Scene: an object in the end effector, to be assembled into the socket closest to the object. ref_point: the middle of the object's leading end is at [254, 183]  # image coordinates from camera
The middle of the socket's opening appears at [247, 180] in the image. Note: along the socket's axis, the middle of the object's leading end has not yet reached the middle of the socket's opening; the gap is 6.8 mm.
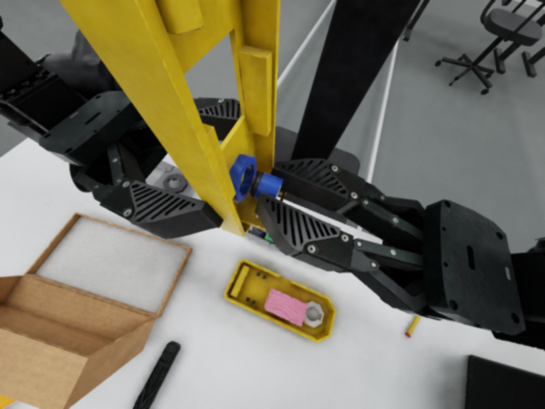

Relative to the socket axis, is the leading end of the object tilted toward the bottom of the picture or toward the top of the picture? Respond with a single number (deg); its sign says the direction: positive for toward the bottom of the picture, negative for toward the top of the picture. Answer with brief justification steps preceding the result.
Leading end at [254, 183]
10 mm back along its center line: [266, 188]
If it were straight, that would be at [266, 187]
The difference has a component of 0.5 px toward the bottom of the picture
At about 1.3 px/mm, that's 0.5 / 1.3 = 0.4 mm
Its rear end leans asin(0.4 / 10) = 2° that way, so its leading end points toward the top of the picture
Answer: -2

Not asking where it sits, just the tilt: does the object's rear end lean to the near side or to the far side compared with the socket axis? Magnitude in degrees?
far side, 5°
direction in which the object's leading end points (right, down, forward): [-0.93, -0.36, 0.05]
